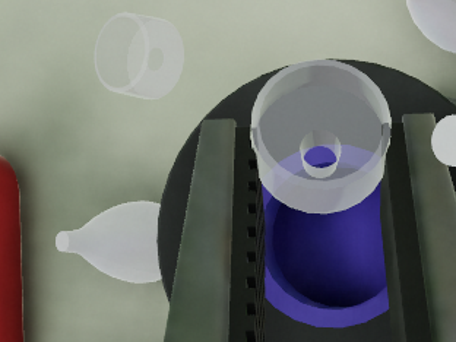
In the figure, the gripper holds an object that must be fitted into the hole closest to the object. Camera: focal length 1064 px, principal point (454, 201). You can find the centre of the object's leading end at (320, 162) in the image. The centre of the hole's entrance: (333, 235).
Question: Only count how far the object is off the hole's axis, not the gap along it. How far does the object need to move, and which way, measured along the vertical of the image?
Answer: 10.8 mm toward the bottom
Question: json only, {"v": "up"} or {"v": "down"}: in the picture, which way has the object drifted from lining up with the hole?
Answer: {"v": "up"}
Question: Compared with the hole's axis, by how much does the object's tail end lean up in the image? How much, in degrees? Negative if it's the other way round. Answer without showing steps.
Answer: 13
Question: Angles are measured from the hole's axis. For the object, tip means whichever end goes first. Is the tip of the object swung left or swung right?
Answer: It's swung left.
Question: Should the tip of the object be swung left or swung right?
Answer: It should be swung right.
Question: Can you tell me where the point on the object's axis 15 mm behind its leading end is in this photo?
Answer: (321, 127)
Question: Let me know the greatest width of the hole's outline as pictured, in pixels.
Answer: 148 px
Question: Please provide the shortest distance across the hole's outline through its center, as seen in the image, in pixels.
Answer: 146 px
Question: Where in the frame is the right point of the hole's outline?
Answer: (407, 235)
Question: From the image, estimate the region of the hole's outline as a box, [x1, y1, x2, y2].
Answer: [259, 162, 406, 309]
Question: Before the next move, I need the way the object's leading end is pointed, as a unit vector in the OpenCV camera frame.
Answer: [-0.13, 0.29, 0.95]
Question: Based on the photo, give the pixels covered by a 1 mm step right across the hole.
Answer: 6.0
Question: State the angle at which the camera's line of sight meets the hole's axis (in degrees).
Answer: 8 degrees
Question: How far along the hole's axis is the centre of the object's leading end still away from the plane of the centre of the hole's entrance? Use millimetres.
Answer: Can't tell exactly when looking along the axis: about 0 to 18 mm. A side view would help.
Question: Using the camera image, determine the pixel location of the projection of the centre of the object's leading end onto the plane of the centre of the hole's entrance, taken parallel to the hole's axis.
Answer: (334, 170)
